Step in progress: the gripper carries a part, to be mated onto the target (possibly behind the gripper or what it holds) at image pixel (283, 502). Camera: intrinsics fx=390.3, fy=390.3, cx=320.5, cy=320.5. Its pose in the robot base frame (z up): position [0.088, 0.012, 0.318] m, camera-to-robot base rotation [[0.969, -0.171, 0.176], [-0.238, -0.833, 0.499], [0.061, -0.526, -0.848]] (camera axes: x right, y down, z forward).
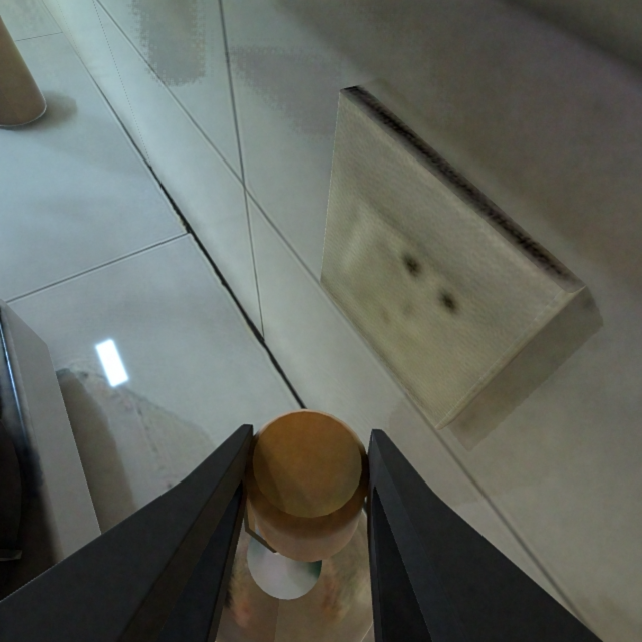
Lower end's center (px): x=307, y=500
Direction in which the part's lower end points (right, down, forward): [-0.09, 0.70, 0.71]

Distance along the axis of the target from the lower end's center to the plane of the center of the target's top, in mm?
Hard to tell when looking along the axis: about 0 to 11 mm. A side view would help.
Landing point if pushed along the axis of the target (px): x=306, y=502

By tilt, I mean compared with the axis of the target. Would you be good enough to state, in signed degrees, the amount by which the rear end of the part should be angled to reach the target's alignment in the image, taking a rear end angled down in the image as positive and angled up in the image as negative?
+13°

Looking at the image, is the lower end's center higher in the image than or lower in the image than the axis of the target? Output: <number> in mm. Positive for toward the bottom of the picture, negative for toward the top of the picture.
0.1

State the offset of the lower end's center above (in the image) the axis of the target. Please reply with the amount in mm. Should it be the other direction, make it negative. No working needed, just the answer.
-0.1

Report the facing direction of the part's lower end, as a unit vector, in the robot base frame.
[-0.08, -0.21, -0.98]

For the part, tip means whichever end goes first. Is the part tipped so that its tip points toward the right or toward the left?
Its tip points toward the left.

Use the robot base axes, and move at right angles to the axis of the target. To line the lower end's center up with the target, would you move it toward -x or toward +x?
-x

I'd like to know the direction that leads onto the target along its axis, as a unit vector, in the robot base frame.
[0.00, 0.00, -1.00]

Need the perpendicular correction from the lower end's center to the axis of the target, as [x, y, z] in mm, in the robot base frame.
[-7.1, 1.8, 0.0]
